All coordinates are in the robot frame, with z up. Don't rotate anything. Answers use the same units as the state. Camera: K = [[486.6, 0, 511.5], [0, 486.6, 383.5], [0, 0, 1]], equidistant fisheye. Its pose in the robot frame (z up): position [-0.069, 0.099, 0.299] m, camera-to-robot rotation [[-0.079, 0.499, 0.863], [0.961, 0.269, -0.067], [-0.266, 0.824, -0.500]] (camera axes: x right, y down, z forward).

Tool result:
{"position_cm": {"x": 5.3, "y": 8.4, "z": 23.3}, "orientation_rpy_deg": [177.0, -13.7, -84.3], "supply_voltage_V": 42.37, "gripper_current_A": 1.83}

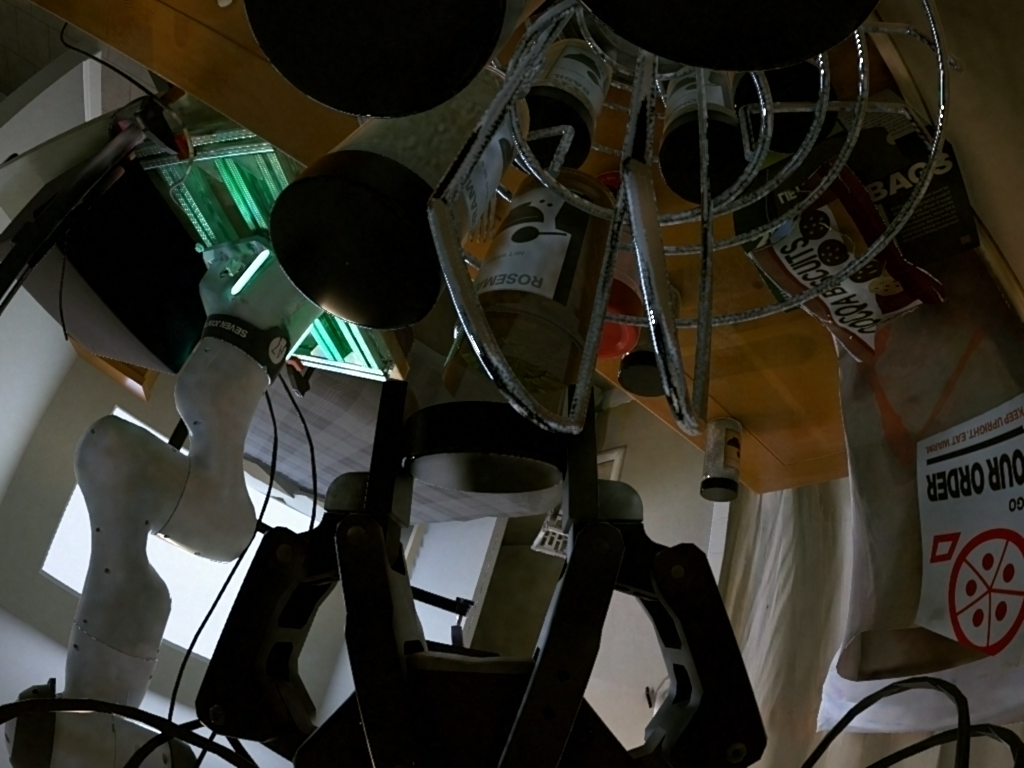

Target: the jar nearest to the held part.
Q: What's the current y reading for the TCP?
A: 8.4
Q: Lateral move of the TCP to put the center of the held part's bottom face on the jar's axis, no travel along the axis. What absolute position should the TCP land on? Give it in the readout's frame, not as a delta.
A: {"x": 5.3, "y": 8.6, "z": 23.3}
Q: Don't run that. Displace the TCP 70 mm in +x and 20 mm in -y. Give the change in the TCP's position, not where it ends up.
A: {"x": 7.0, "y": -2.0, "z": 0.0}
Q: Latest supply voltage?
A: 42.37 V
